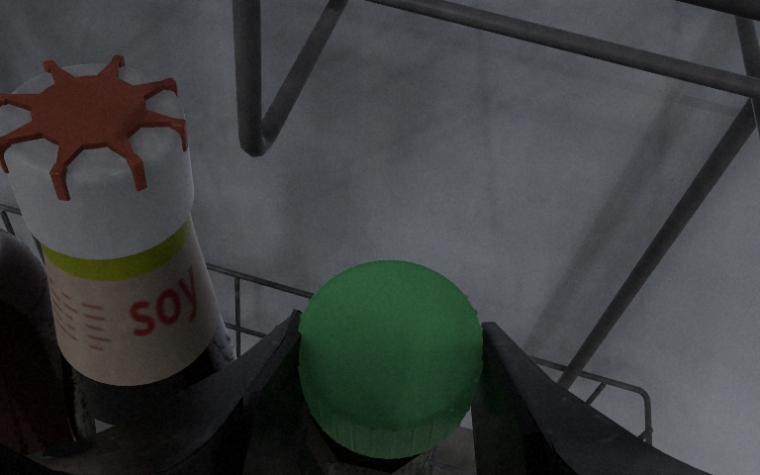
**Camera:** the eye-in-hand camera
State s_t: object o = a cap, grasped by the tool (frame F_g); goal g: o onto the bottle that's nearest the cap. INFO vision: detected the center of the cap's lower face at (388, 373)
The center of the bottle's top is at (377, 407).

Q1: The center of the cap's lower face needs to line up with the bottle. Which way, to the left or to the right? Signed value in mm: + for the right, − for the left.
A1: -0.3

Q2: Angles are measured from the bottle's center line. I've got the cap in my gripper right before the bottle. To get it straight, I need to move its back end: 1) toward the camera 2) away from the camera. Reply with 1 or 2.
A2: 2

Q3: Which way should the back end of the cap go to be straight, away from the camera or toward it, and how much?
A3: Away from the camera, 6 degrees.

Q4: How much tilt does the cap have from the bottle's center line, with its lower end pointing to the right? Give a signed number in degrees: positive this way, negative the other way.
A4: 6

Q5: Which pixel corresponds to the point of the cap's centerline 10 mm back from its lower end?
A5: (389, 352)

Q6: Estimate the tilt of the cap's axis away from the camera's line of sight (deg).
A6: 24°

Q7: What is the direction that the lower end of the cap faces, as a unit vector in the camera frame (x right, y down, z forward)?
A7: [-0.01, 0.59, 0.81]

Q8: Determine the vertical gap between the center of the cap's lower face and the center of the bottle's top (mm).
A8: 18.0 mm

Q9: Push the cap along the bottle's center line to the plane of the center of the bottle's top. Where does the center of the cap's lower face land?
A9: (377, 411)
